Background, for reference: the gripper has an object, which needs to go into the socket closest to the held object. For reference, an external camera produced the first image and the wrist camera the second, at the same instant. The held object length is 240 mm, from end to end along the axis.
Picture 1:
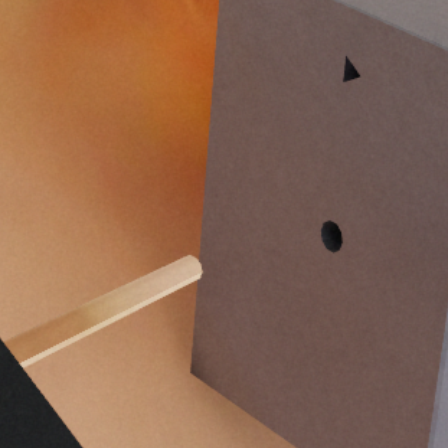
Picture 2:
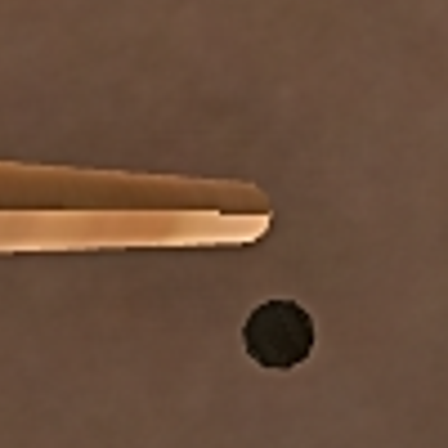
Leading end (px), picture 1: (191, 267)
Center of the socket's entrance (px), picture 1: (331, 236)
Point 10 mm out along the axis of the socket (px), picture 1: (282, 249)
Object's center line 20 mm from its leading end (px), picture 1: (100, 312)
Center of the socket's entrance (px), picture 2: (279, 334)
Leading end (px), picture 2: (241, 211)
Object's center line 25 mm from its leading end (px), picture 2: (140, 209)
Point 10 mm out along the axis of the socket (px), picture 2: (261, 304)
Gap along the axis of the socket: 25 mm
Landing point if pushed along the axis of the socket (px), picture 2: (286, 295)
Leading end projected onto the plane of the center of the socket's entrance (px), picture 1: (319, 233)

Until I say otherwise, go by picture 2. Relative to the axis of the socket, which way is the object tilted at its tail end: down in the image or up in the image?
Down

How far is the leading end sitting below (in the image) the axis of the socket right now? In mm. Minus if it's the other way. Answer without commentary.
-3

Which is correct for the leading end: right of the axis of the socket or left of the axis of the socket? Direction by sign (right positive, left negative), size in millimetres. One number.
+1

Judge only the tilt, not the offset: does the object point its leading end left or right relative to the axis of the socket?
Right

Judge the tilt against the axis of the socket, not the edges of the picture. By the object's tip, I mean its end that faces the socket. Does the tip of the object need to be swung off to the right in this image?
No.

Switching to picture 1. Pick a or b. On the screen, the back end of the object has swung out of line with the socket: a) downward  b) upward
a

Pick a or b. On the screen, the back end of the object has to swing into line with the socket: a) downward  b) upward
b

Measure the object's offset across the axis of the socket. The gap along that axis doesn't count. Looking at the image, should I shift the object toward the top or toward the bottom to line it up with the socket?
Shift it toward the bottom of the image.

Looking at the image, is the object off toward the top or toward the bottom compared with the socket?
It's off toward the top of the image.
